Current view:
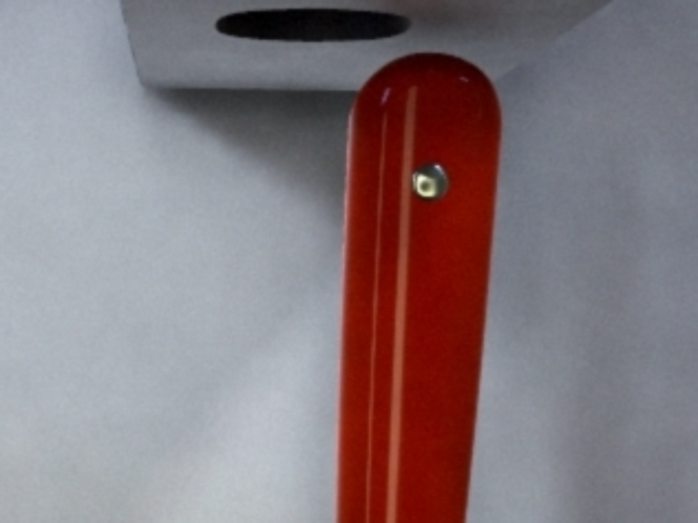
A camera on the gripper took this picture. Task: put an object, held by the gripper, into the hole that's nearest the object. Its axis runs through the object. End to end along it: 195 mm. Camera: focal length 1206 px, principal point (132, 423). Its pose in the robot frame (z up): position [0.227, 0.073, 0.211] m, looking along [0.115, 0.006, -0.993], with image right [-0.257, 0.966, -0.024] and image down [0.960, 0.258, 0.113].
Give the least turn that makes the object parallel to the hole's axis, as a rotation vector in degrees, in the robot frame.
[0, 0, 1]

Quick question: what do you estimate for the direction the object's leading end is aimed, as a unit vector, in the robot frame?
[-0.98, -0.22, 0.00]

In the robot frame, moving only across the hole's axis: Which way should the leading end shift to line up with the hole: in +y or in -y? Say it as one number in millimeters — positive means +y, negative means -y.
-14.4
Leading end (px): (429, 53)
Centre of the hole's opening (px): (312, 26)
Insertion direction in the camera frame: [0.02, -0.99, -0.11]
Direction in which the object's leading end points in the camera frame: [0.04, -0.99, -0.12]
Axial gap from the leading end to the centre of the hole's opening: 3.4 mm
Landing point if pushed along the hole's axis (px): (430, 26)
